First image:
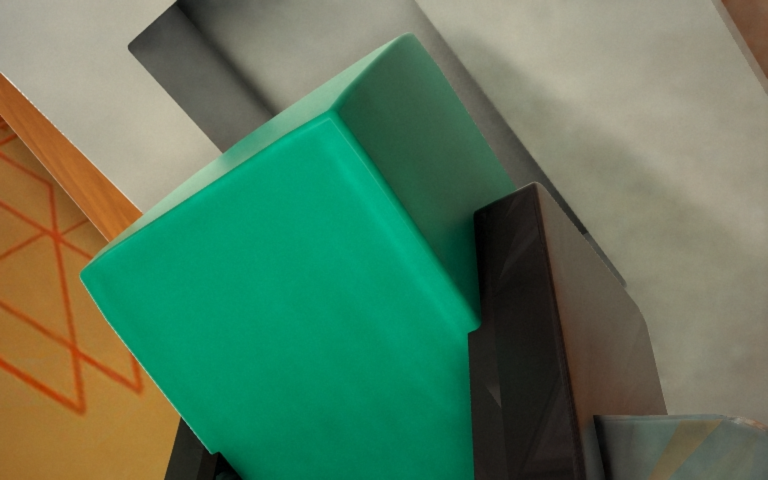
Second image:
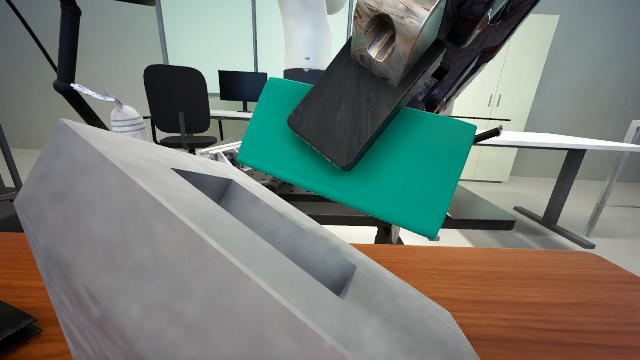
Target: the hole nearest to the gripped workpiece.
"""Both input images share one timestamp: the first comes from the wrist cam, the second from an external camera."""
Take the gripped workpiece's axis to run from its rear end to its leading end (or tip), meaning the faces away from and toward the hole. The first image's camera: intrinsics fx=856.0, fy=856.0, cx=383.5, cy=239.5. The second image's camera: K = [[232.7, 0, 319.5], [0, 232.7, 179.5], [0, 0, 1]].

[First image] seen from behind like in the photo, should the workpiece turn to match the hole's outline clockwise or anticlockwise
anticlockwise
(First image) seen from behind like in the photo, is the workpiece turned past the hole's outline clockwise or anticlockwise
clockwise
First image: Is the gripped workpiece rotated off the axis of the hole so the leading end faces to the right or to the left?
Right
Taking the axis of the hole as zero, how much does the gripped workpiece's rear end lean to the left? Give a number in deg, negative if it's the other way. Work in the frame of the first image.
8
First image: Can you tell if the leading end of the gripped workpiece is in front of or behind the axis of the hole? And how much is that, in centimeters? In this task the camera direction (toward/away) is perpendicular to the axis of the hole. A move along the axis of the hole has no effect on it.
0.75 cm behind
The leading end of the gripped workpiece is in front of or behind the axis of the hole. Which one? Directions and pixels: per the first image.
Behind
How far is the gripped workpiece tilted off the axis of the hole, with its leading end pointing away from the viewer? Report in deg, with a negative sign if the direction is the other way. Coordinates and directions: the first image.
7
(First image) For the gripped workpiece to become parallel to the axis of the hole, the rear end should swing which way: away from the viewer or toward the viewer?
Away
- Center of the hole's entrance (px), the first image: [386, 172]
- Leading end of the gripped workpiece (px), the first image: [454, 318]
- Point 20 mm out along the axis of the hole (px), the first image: [362, 262]
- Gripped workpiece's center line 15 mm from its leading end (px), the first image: [428, 393]
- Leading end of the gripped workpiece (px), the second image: [331, 197]
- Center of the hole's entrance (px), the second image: [270, 221]
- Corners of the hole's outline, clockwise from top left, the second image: [167, 166], [232, 179], [357, 266], [343, 300]
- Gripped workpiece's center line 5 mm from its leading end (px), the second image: [337, 183]
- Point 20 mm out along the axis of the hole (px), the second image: [301, 169]
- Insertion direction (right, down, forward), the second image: [-0.51, 0.86, 0.03]
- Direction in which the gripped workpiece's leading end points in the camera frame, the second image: [-0.35, 0.93, -0.01]
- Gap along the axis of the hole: 1.71 cm
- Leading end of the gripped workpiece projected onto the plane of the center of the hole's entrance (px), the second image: [304, 242]
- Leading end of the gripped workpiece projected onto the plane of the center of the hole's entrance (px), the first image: [462, 236]
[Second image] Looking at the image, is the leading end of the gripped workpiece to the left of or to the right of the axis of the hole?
Right
